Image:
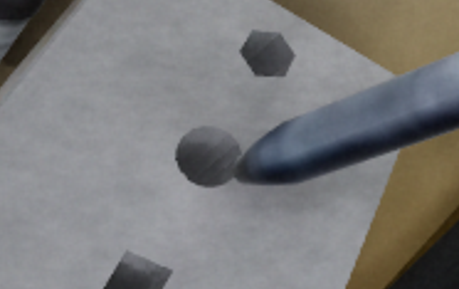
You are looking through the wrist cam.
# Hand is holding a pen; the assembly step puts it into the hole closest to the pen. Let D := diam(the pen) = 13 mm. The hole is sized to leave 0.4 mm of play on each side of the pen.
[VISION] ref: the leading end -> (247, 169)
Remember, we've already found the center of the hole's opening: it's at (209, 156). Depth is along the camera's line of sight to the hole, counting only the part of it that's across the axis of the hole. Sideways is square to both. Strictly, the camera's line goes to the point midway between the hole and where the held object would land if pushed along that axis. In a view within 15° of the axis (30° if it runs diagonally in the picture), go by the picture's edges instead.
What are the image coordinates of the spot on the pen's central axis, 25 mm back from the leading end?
(316, 143)

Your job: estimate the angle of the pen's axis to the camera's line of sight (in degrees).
31

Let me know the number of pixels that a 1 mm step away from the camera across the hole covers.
4.5

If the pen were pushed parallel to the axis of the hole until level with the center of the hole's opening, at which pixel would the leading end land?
(227, 184)

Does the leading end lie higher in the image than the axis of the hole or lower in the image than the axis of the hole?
lower

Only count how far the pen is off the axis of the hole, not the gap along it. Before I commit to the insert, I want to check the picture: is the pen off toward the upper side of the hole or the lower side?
It's off toward the lower side in the picture.

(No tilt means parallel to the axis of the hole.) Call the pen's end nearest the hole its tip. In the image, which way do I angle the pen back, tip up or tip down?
Tip down

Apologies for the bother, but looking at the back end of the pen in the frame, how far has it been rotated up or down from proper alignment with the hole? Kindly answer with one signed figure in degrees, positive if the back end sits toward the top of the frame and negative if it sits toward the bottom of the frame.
-10°
